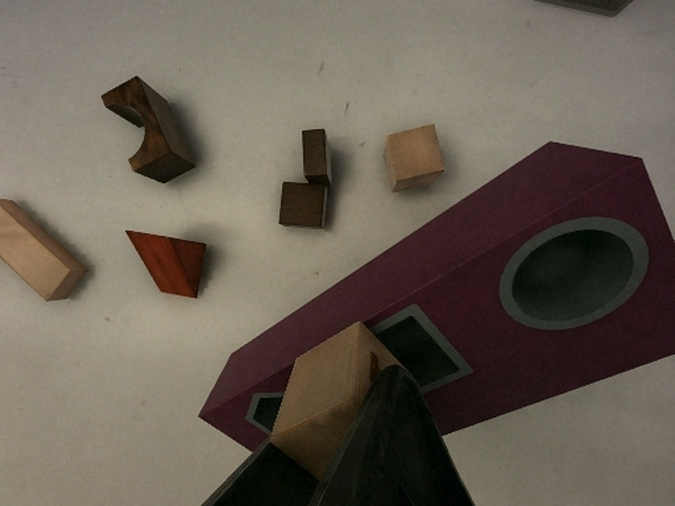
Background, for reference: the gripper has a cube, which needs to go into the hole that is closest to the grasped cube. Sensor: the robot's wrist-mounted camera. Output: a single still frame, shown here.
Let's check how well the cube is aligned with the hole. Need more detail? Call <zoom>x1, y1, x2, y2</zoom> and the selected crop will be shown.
<zoom>150, 106, 550, 506</zoom>
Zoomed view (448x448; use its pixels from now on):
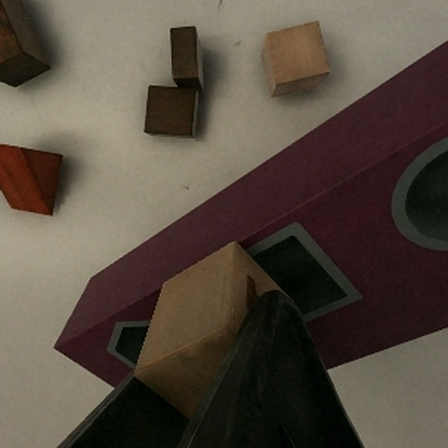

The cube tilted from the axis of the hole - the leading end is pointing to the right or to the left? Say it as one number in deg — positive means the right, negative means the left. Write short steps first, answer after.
Leading end at [227, 291]
20 mm back along its center line: [222, 350]
If it were straight, that would be at [225, 352]
The difference has a component of 2.5 px to the left
At about 3.74 px/mm, that's 2.5 / 3.74 = 0.7 mm
Its back end leans asin(0.7 / 20) = 2° that way, so its leading end points to the right
So: 2

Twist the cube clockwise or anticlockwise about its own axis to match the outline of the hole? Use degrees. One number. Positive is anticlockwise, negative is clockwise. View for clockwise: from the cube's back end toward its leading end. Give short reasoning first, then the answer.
Across its leading end, its midline runs from [193, 309] to [265, 271]
Matched to the hole, that would run from [192, 309] to [266, 271]
So it's rolled about 1° anticlockwise
So: -1

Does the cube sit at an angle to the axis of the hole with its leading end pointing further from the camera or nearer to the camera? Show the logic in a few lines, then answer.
Leading end at [227, 291]
20 mm back along its center line: [222, 350]
If it were straight, that would be at [225, 352]
The difference has a component of 2.1 px nearer to the camera
At about 2.33 px/mm, that's 2.1 / 2.33 = 0.9 mm
Its back end leans asin(0.9 / 20) = 3° that way, so its leading end points further from the camera
So: Further

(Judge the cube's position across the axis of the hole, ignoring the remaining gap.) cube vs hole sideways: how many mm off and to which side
16.5 mm, left

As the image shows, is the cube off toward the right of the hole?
No

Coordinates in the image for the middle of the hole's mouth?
[278, 287]

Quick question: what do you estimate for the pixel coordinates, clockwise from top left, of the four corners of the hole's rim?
[210, 279], [293, 234], [348, 295], [267, 331]

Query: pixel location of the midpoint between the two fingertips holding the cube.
[206, 309]

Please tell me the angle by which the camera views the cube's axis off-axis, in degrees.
47

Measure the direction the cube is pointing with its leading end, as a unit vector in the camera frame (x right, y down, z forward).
[0.12, -0.42, 0.90]

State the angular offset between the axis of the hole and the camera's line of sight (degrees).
49

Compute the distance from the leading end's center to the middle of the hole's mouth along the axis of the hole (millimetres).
1.6

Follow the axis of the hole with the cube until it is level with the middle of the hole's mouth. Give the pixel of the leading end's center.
[227, 287]
